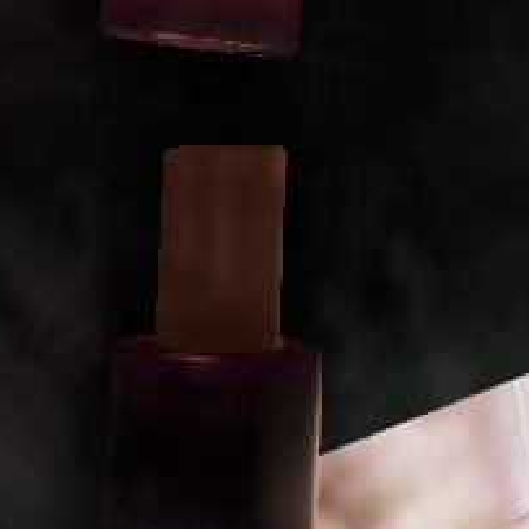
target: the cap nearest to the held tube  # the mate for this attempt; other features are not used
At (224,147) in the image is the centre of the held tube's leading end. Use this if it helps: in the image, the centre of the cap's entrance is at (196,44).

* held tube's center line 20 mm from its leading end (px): (216,352)
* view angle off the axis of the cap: 87 deg
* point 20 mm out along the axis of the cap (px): (167,252)
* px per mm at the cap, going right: 10.4
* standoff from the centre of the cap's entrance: 9 mm
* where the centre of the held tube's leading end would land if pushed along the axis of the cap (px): (240,47)

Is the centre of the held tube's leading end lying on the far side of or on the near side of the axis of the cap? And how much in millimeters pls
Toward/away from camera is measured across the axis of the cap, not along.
Hard to tell from this view: probably between 11 mm to the near side and 4 mm to the far side. A closer look or another angle would help.

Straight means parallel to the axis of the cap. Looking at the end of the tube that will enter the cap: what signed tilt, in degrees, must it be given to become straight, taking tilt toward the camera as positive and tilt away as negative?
5°

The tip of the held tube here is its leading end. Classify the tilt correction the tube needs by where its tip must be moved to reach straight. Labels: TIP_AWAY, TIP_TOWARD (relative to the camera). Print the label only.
TIP_TOWARD

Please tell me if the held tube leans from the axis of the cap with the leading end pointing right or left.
left

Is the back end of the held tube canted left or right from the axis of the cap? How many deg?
7 deg right
